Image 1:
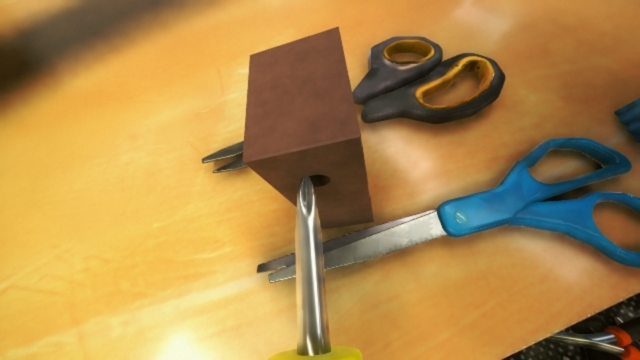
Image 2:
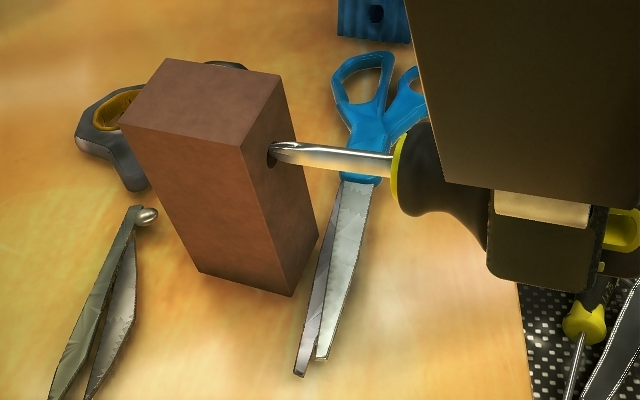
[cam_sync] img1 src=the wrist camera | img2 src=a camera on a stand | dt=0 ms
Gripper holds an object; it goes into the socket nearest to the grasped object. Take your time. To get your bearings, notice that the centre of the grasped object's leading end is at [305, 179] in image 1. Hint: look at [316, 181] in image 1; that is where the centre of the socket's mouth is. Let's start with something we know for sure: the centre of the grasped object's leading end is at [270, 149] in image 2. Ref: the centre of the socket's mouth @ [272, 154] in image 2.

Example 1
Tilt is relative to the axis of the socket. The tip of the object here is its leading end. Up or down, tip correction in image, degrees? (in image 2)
Up 2.7°

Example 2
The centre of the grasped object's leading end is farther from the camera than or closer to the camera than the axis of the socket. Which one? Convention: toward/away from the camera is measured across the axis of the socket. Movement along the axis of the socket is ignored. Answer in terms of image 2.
Closer

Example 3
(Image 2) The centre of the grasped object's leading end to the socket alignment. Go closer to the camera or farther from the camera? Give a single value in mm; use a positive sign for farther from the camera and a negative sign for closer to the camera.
+4.6

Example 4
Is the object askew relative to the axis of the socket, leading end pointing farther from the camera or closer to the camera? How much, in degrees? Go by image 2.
3.3° farther

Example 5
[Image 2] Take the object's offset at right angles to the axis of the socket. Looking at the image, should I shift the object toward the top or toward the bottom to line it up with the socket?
Shift it toward the bottom of the image.

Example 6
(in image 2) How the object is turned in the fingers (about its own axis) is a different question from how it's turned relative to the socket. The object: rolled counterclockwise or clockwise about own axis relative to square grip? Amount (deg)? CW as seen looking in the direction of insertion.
3.1° clockwise
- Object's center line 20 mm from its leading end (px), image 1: [309, 257]
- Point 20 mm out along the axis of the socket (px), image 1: [323, 255]
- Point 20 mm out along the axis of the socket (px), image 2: [340, 168]
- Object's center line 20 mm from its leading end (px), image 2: [338, 159]
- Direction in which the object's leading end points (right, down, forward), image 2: [-0.91, -0.16, 0.38]
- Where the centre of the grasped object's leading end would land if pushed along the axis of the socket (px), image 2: [267, 148]
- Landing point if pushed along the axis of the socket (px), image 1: [305, 175]
